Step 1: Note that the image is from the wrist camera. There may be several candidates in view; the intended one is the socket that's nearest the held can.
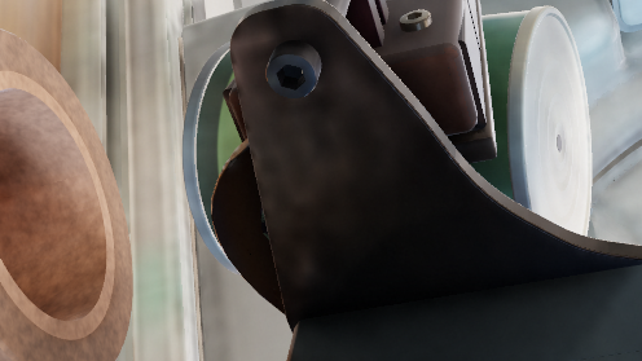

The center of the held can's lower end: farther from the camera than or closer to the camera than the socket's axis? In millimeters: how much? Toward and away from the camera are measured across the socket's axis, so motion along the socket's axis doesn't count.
Closer, 0.4 mm
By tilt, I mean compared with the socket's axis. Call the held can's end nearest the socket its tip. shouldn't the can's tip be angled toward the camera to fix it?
yes
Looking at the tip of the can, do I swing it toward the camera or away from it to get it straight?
Toward
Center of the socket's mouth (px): (47, 203)
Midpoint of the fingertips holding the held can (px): (429, 119)
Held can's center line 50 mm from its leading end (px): (517, 144)
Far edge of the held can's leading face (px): (311, 147)
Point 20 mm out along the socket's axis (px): (147, 172)
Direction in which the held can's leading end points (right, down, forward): [-0.92, 0.05, 0.39]
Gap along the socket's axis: 40.0 mm
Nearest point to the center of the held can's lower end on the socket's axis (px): (249, 142)
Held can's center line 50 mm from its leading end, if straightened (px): (517, 78)
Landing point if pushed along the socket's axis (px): (51, 218)
